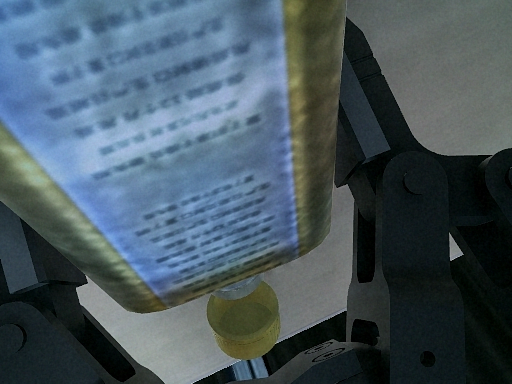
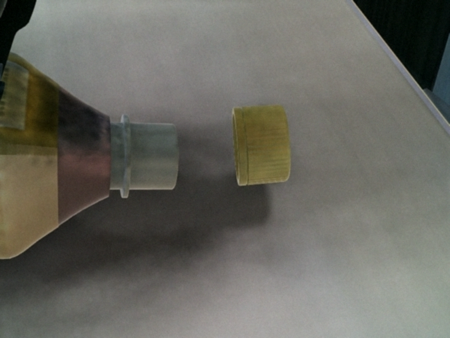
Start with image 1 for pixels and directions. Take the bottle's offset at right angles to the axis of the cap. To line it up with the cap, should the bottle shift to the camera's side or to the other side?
the camera's side
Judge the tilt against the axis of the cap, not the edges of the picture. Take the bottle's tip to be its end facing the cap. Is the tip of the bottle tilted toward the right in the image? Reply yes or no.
yes
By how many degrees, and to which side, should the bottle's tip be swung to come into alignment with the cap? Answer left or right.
3 degrees, left
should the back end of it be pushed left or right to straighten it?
right
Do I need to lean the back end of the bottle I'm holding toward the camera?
No.
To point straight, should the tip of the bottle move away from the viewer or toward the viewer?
toward
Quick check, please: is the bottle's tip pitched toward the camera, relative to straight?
No
